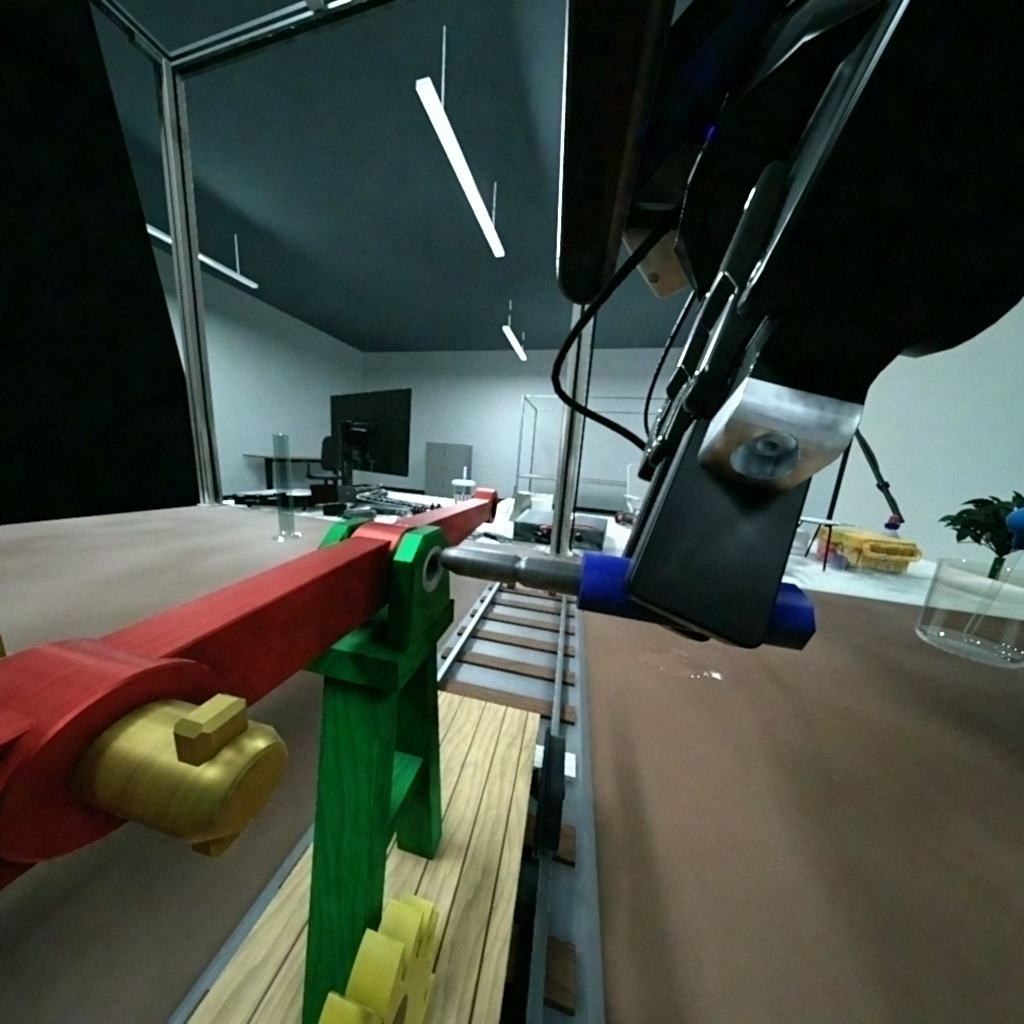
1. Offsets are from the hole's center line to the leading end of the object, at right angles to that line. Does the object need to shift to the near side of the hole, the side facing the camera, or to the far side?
far
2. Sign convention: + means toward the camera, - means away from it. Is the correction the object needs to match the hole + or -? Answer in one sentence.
The correction is -.
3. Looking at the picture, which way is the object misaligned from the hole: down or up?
Up
